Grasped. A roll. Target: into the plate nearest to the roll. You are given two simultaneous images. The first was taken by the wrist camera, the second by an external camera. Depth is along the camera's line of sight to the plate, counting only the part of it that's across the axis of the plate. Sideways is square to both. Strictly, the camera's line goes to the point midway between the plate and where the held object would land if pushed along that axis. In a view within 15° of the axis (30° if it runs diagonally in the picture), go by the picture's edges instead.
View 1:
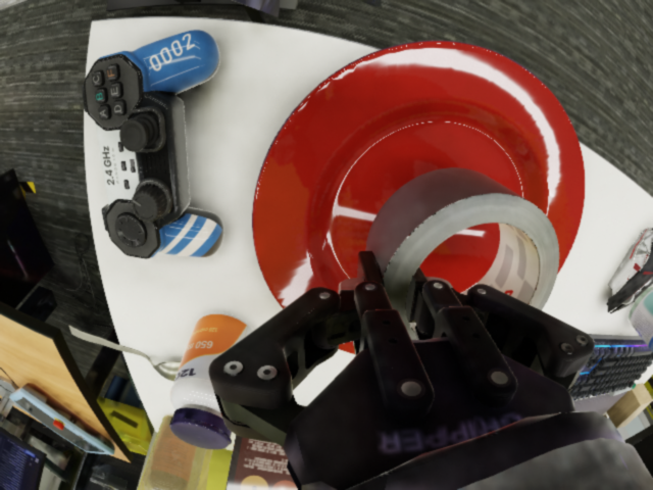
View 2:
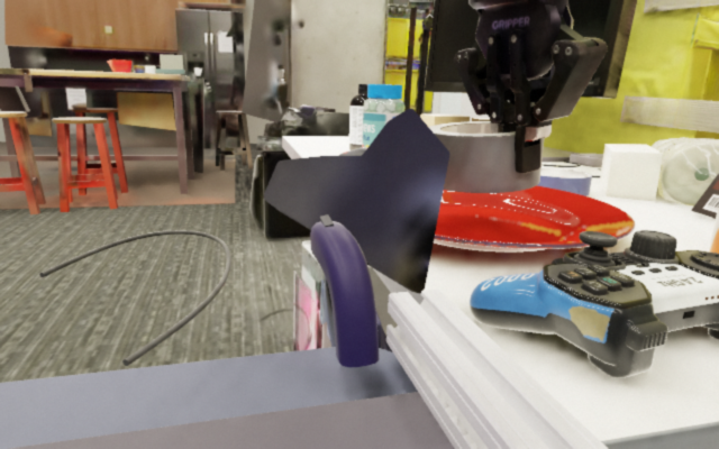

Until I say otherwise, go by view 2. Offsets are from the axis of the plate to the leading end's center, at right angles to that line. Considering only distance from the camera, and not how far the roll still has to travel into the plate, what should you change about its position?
Move it farther from the camera
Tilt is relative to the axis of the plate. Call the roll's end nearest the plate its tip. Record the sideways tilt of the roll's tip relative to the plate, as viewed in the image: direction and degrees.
Right, 4°
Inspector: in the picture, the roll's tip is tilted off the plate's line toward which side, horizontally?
Right
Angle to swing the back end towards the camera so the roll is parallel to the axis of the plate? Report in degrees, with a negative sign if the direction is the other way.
-4
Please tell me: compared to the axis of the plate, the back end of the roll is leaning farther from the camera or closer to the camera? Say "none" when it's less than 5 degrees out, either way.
none
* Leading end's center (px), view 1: (447,249)
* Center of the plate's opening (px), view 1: (441,242)
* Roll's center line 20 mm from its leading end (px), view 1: (459,265)
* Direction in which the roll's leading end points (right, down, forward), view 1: [-0.01, -0.44, 0.90]
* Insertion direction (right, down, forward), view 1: [-0.02, -0.51, 0.86]
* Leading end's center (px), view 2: (480,179)
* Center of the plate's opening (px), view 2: (481,202)
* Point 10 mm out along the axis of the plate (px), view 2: (482,192)
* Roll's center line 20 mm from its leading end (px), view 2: (481,157)
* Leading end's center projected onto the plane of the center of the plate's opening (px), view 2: (478,204)
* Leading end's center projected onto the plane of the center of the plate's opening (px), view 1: (435,231)
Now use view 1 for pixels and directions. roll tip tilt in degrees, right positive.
-3
